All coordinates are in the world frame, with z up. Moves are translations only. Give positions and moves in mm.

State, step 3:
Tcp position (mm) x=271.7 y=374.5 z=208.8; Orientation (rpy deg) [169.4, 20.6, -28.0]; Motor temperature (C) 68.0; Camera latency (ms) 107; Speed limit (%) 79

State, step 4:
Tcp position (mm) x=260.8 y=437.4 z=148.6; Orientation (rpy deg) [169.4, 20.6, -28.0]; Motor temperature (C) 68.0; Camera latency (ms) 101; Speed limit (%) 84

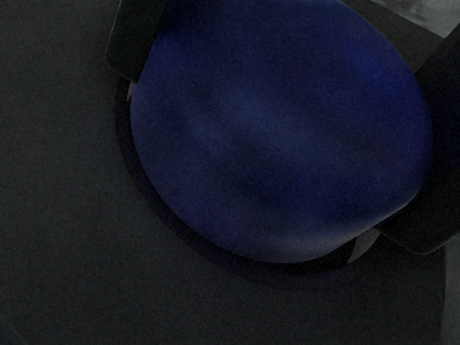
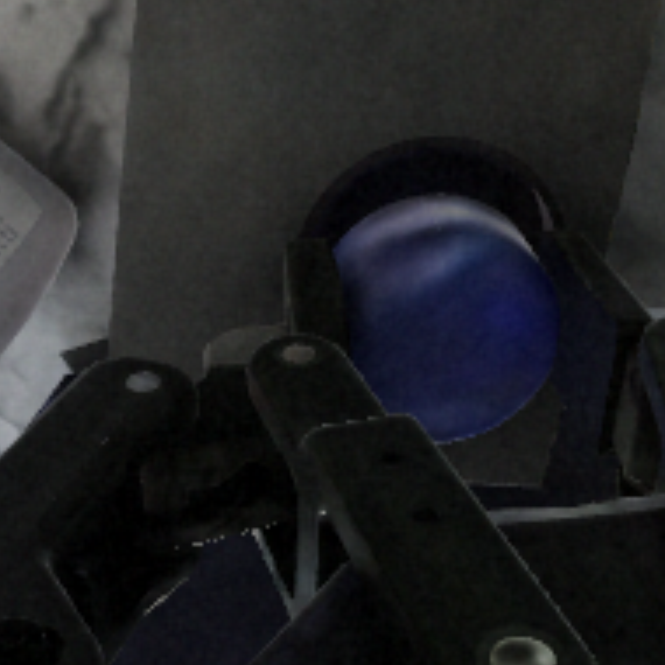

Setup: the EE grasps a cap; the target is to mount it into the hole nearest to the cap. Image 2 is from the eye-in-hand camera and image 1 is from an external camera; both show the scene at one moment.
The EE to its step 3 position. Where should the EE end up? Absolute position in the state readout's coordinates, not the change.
x=271.7 y=374.5 z=208.8

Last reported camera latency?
101 ms
